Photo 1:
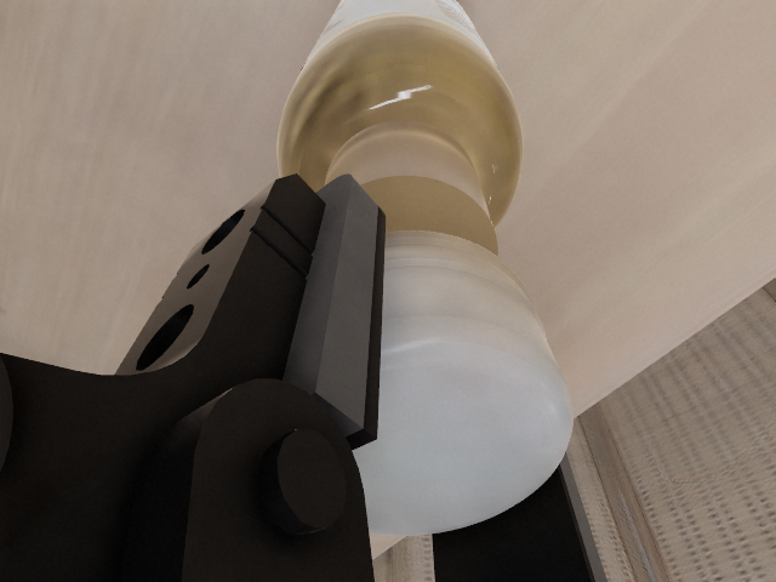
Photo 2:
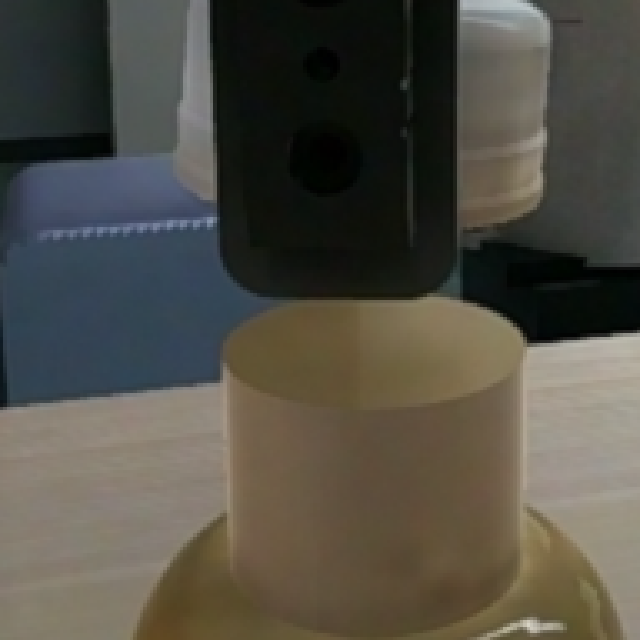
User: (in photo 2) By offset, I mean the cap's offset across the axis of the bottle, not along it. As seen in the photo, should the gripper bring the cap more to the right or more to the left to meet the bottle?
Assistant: It should bring it more to the right.
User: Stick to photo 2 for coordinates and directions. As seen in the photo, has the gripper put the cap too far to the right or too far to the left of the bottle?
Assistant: It has put it too far to the left.
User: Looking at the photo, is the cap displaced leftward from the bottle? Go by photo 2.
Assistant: Yes
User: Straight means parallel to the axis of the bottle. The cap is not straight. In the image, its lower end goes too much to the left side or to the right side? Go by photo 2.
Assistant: left
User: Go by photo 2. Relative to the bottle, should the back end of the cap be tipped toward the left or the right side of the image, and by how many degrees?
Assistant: Toward the left side, 5 degrees
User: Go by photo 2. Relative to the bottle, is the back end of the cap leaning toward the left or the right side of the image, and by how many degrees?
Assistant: Toward the right side, 5 degrees
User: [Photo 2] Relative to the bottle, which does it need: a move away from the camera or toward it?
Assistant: away
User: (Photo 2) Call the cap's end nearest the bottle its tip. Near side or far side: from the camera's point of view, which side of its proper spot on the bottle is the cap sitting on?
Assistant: Near side
